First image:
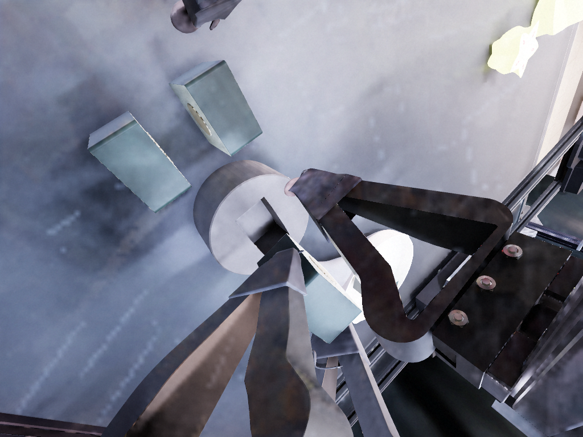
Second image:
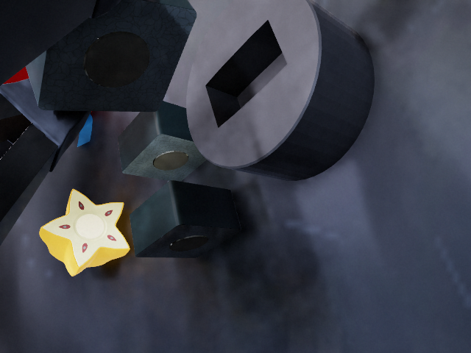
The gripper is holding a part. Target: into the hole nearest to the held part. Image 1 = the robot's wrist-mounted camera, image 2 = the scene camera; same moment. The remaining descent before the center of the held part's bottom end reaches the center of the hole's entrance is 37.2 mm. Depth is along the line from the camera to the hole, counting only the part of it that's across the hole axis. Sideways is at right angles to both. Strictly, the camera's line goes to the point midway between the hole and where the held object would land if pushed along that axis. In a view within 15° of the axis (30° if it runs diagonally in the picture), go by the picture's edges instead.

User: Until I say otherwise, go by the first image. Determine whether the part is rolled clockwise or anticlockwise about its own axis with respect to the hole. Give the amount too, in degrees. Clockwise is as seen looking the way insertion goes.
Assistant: Anticlockwise, 10 degrees

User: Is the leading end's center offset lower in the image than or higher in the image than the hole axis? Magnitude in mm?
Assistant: Lower, 4.2 mm

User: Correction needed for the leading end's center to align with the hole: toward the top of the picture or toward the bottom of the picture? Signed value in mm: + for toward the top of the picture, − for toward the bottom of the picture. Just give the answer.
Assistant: +4.2

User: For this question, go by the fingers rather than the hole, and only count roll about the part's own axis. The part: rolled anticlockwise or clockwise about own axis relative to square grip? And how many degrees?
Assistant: Anticlockwise, 8 degrees

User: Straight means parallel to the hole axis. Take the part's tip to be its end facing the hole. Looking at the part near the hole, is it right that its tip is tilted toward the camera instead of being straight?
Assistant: No

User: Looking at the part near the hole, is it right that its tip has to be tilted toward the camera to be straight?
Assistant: Yes
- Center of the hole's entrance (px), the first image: [264, 228]
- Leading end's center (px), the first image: [293, 265]
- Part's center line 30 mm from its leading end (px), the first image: [317, 301]
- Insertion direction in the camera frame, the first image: [-0.55, -0.41, 0.73]
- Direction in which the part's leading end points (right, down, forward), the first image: [-0.35, -0.36, 0.86]
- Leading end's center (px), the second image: [164, 45]
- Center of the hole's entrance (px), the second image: [242, 75]
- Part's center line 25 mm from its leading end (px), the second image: [82, 35]
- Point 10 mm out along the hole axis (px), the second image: [222, 67]
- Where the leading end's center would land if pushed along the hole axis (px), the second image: [248, 80]
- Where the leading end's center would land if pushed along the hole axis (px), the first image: [261, 234]

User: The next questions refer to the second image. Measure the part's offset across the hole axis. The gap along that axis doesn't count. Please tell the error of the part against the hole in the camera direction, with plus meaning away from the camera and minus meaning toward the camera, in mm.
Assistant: -4.3 mm

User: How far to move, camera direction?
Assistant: 4.3 mm away from the camera.
